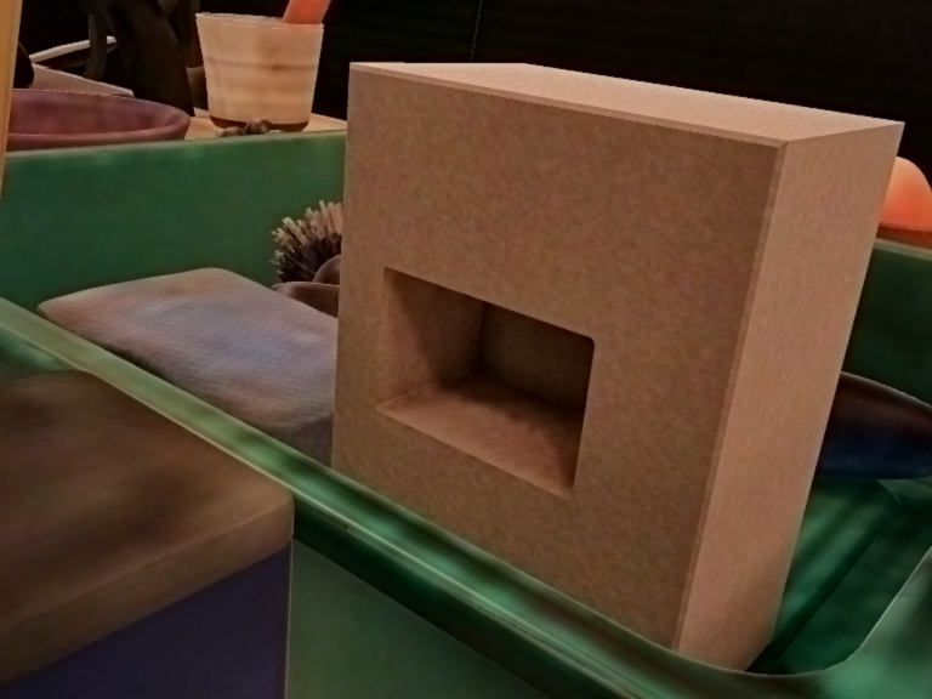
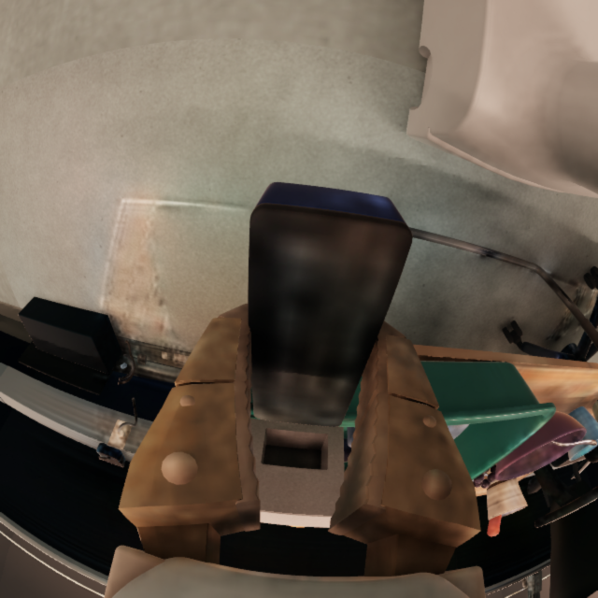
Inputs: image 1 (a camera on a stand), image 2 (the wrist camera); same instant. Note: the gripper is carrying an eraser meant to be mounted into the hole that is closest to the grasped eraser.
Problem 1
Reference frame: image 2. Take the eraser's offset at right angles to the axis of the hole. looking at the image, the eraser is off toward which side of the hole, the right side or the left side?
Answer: the left side
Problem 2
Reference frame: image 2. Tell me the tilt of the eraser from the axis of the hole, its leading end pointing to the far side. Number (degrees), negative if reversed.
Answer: 0
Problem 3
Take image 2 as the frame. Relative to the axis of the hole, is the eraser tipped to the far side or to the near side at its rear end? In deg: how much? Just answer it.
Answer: 0 degrees
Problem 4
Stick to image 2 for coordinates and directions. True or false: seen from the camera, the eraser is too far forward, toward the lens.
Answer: False
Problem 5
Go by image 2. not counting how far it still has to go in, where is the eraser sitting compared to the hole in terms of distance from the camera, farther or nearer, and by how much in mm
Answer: farther, 1.5 mm
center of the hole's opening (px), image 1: (472,378)
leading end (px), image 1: (184,523)
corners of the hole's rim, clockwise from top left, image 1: (383,265), (596,339), (571,502), (374,409)
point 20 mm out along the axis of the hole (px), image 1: (402,406)
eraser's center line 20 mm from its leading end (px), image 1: (43,581)
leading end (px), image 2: (298,402)
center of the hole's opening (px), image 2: (295,449)
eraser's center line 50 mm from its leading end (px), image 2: (309,347)
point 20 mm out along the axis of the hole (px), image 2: (298,438)
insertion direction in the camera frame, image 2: [-0.10, 0.79, 0.61]
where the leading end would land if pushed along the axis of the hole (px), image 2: (290,446)
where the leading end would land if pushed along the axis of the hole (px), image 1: (488,394)
